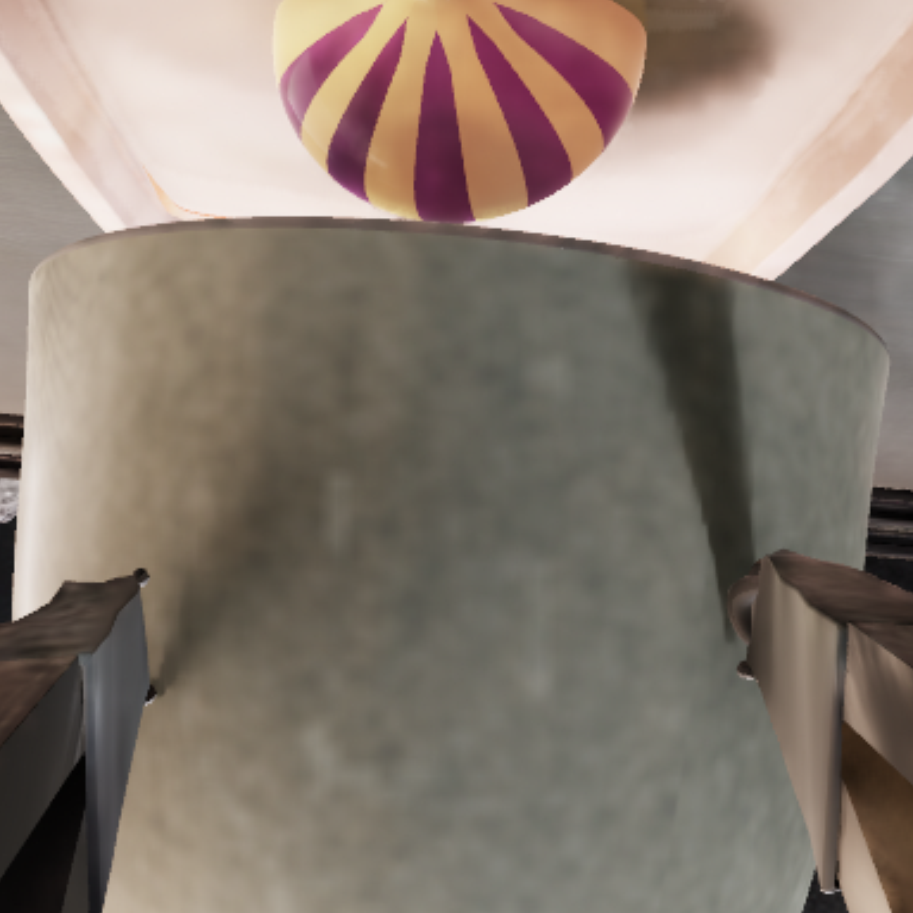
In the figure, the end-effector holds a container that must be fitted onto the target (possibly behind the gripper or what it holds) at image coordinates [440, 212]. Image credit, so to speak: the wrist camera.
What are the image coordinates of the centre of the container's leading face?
(454, 335)
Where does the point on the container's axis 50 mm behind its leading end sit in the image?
(425, 671)
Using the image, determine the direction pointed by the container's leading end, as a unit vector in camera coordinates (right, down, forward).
[0.09, -0.99, 0.14]
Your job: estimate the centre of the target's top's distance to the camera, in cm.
21.2 cm
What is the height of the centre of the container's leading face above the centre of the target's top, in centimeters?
1.8 cm
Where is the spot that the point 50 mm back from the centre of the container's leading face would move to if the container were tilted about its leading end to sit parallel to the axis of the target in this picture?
(426, 671)
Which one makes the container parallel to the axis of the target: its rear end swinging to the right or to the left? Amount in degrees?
0.0°
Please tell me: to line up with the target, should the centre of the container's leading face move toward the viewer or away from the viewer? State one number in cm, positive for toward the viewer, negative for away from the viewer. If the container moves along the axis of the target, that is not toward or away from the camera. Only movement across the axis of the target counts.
+0.4
